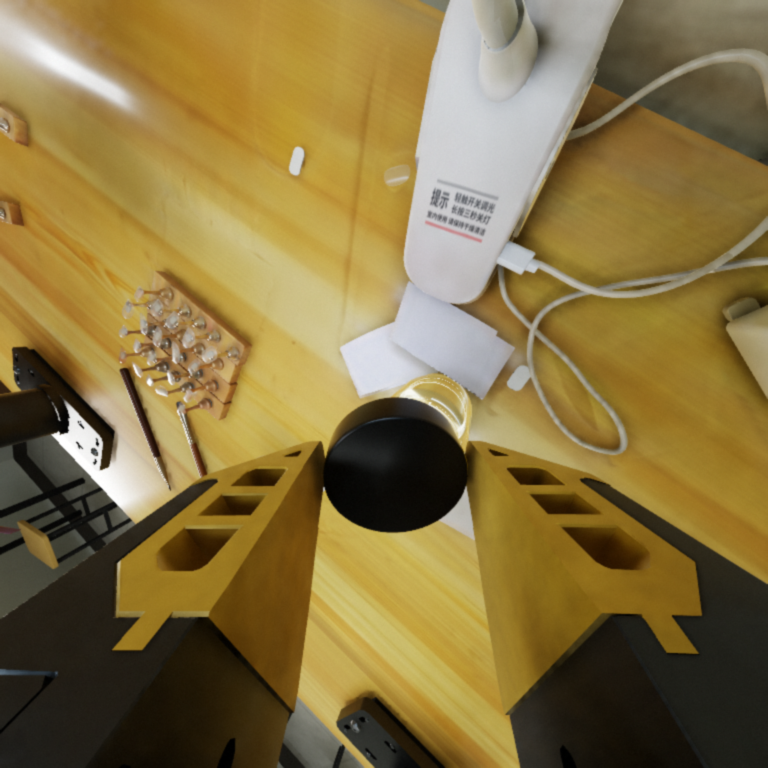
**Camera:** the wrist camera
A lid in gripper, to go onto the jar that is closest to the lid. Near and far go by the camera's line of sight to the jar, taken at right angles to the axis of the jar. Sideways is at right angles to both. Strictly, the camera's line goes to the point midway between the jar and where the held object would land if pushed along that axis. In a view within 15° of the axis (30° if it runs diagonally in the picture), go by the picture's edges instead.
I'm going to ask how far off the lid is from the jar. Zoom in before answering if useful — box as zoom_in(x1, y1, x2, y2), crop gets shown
zoom_in(280, 310, 510, 540)
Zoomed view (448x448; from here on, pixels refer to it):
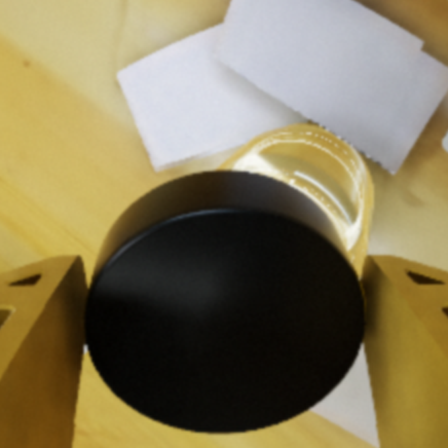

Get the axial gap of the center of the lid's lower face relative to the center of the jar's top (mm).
27.7 mm

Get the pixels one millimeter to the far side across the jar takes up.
3.5

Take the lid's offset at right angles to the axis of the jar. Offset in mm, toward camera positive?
8.2 mm

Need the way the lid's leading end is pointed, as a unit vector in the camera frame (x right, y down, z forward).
[-0.02, -0.40, 0.92]

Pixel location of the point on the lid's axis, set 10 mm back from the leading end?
[224, 319]

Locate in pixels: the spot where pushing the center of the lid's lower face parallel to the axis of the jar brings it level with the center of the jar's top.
[257, 227]

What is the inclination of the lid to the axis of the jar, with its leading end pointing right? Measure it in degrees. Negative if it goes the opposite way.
-24

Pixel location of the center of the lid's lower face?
[221, 282]

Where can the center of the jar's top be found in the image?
[259, 263]

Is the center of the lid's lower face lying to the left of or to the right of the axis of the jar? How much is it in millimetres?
Left, 4.7 mm

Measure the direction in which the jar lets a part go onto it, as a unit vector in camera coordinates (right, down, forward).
[0.36, -0.24, 0.90]

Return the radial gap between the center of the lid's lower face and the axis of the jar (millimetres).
9.5 mm
